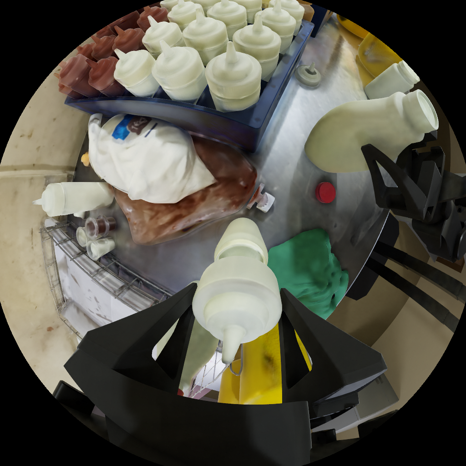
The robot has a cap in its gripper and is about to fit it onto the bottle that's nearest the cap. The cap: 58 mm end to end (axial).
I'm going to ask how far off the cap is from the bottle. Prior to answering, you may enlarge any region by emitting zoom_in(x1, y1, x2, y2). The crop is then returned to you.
zoom_in(110, 160, 350, 400)
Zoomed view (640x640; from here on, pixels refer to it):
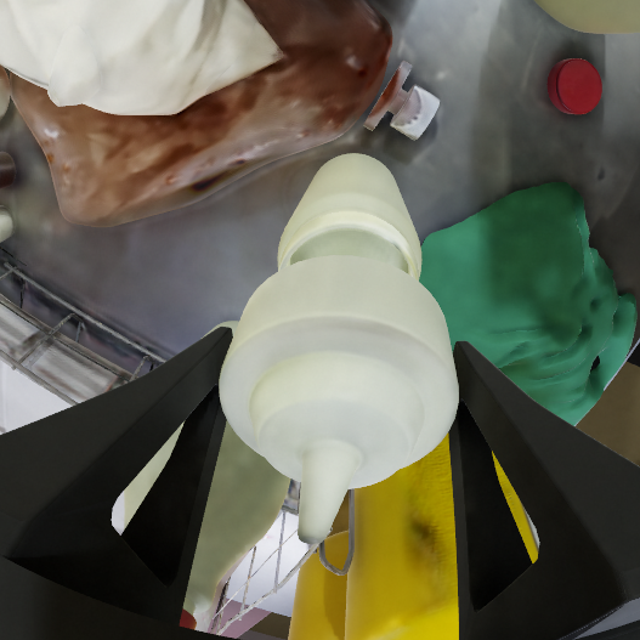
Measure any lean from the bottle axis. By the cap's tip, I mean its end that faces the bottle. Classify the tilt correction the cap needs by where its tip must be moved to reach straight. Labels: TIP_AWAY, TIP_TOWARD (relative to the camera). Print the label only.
TIP_AWAY
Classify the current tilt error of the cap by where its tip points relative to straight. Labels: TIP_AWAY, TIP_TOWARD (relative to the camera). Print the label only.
TIP_TOWARD
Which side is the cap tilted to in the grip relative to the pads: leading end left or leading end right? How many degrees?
Right, 0.3 degrees
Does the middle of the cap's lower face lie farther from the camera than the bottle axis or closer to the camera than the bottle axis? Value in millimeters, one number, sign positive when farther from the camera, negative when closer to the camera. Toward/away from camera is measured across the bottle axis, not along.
-3
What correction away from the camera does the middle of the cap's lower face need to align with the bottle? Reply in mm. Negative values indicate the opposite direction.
3
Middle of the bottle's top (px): (347, 292)
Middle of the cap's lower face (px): (343, 347)
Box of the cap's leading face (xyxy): [240, 254, 447, 416]
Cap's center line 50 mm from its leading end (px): (326, 516)
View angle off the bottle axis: 25.1 degrees
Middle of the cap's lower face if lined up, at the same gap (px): (342, 355)
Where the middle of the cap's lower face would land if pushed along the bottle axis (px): (347, 285)
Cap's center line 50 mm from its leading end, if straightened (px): (330, 498)
